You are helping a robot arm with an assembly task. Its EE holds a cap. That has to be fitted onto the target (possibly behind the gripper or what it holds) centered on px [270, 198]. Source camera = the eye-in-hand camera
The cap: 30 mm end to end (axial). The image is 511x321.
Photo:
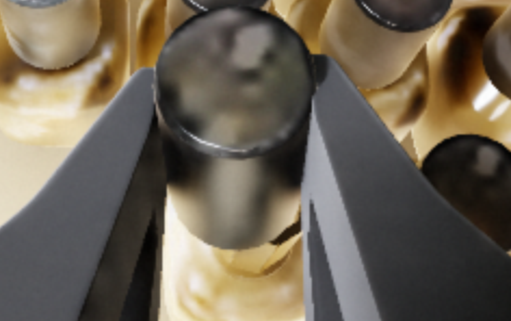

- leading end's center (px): x=235, y=183
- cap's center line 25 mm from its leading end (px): x=235, y=94

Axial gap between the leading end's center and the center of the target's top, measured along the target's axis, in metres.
Can't tell exactly when looking along the axis: probably 0.0040 to 0.0190 m. A look from the side would help.
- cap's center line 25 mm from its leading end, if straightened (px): x=258, y=128
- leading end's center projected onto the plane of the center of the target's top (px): x=224, y=210

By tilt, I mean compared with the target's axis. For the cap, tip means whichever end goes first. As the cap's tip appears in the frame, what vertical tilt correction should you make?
Tip tilted up

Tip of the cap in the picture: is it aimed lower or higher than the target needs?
lower

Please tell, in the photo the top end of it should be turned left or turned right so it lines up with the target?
right

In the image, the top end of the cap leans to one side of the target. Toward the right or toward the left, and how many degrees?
Toward the left, 5°

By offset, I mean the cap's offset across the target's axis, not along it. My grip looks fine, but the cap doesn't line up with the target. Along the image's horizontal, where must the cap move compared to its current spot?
To the right of it.

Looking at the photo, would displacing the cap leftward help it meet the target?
No

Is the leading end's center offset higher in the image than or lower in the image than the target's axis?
lower

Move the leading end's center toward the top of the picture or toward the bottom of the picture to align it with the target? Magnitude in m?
up, 0.0016 m
